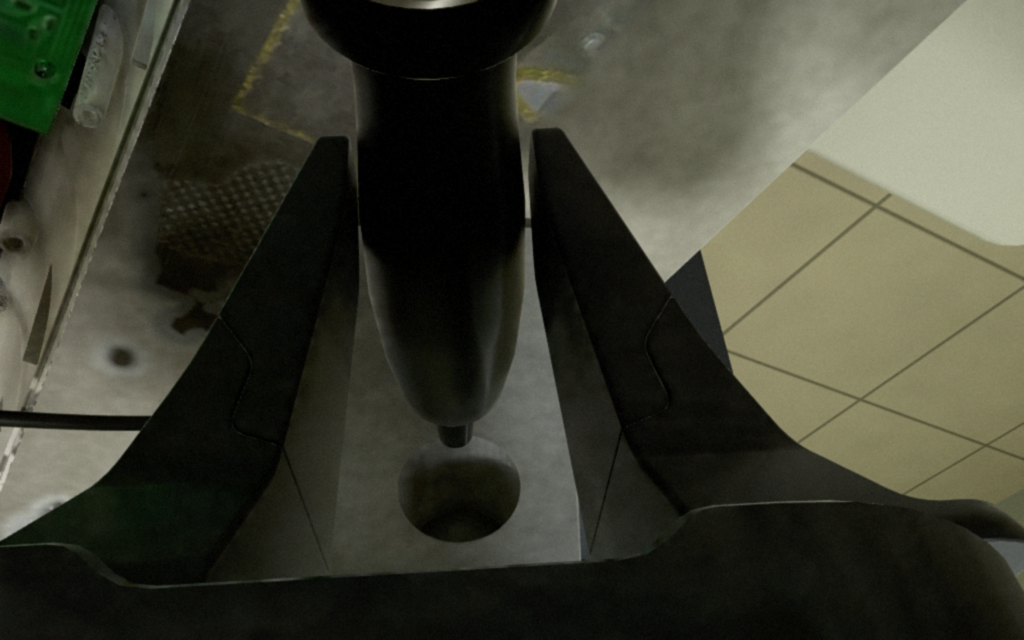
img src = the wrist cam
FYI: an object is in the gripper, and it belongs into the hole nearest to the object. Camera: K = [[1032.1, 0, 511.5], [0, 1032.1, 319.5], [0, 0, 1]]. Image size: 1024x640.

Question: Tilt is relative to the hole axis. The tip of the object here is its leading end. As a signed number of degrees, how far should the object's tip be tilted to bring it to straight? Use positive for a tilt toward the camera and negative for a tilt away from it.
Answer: +11°

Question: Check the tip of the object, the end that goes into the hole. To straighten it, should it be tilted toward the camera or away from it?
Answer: Toward the camera

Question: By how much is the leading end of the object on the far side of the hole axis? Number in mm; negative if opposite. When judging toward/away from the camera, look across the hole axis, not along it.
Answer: 2

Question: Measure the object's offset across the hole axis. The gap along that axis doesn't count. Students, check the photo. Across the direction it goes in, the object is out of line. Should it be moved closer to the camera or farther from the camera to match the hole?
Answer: Closer

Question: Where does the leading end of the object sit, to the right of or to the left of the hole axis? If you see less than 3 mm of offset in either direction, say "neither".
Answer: neither

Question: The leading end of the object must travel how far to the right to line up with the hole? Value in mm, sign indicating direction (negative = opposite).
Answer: 0
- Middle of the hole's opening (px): [459, 486]
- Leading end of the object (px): [455, 431]
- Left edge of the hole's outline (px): [397, 489]
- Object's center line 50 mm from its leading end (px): [448, 316]
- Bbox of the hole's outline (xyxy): [397, 434, 520, 542]
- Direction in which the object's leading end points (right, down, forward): [-0.03, 0.47, 0.88]
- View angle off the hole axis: 30°
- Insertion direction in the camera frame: [-0.02, 0.63, 0.78]
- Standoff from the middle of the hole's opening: 19 mm
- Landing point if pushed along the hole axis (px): [457, 478]
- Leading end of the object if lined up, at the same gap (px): [457, 440]
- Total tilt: 11°
